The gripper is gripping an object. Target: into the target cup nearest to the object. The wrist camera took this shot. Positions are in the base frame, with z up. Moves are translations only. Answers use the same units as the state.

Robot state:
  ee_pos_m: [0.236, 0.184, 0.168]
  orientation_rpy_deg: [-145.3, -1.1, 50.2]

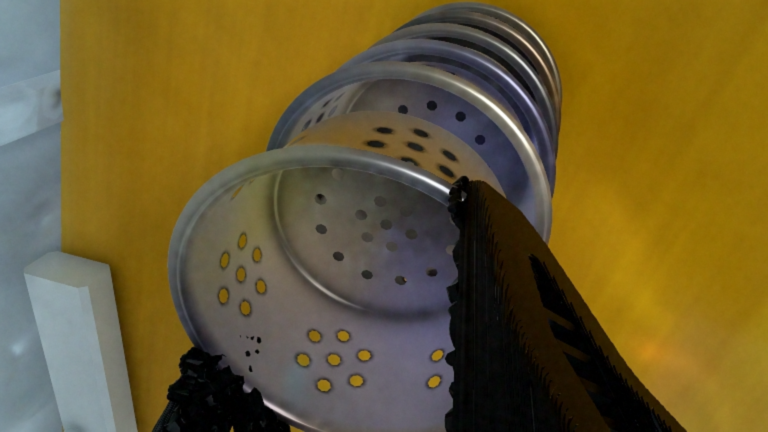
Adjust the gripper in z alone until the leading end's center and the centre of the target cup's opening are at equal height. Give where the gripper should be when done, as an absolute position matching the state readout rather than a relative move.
[0.236, 0.184, 0.163]
